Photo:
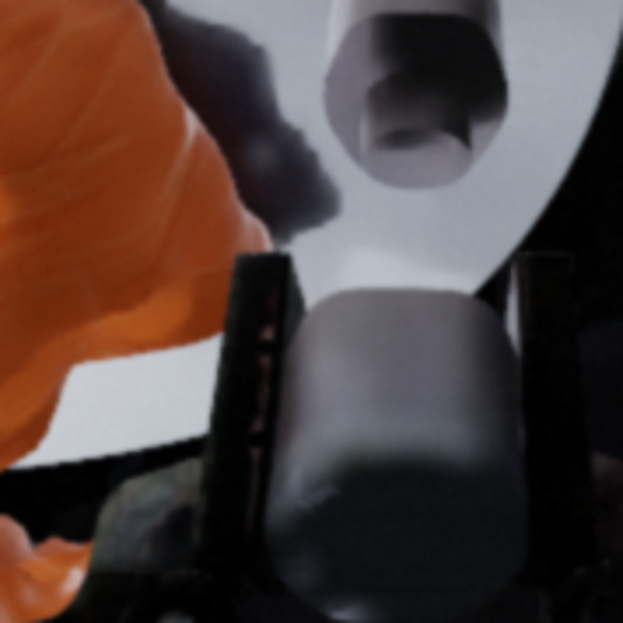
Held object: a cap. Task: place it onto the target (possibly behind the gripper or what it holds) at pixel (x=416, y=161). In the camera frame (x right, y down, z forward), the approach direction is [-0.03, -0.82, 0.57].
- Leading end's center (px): (402,392)
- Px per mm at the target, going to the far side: 3.5
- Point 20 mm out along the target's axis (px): (416,271)
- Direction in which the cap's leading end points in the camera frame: [-0.02, -0.71, 0.70]

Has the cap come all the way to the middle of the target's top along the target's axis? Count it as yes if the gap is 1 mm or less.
No
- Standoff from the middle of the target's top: 0.0423 m
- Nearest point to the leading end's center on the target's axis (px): (415,415)
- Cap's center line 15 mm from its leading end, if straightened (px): (400,512)
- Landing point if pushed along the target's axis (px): (405,130)

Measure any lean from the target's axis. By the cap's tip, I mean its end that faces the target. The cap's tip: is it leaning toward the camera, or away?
away

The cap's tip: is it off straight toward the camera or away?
Away, by 10°.

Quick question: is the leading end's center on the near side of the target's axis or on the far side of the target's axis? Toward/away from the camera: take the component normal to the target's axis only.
Near side

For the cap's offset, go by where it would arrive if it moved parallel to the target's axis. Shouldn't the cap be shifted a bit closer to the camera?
No

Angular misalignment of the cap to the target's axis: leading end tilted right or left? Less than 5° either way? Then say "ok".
ok
